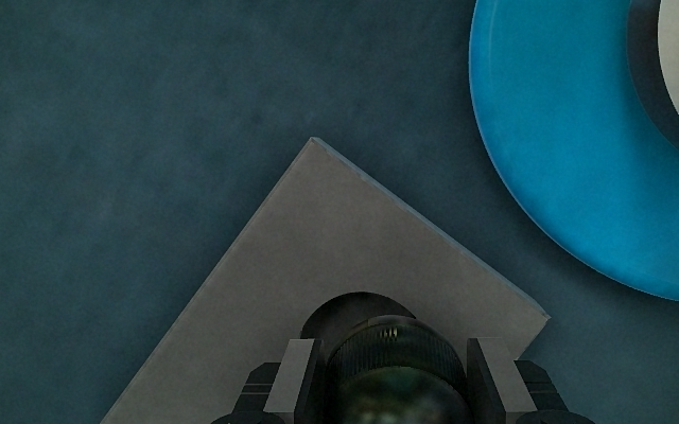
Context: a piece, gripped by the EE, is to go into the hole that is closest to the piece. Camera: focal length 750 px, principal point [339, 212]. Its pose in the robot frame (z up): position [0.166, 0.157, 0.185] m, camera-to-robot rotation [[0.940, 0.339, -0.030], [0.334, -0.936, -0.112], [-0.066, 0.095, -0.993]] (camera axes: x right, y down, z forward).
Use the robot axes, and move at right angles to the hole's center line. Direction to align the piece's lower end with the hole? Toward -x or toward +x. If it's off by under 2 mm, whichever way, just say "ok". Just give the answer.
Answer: -x
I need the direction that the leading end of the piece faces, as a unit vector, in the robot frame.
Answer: [-0.08, 0.19, -0.98]
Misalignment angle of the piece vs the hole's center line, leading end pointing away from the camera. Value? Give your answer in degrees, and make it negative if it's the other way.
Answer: -11.9
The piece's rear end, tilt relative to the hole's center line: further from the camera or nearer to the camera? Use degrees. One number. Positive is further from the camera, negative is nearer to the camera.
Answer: 11.9
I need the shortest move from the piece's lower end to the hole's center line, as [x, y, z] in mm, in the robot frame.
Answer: [-6.4, -2.3, 0.0]
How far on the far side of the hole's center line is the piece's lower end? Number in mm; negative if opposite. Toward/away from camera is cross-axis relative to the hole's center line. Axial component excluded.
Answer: -0.3
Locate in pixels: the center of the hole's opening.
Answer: [364, 364]
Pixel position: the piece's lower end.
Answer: [394, 378]
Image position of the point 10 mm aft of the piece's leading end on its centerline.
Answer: [395, 404]
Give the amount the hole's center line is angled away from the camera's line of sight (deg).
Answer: 17.0
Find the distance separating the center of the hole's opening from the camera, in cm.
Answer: 17.3 cm
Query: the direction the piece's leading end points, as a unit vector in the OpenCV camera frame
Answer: [0.05, -0.30, 0.95]
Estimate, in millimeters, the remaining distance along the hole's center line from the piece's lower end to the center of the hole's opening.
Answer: 10.0 mm
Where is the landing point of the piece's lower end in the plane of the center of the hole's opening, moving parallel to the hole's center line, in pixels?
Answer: [394, 364]
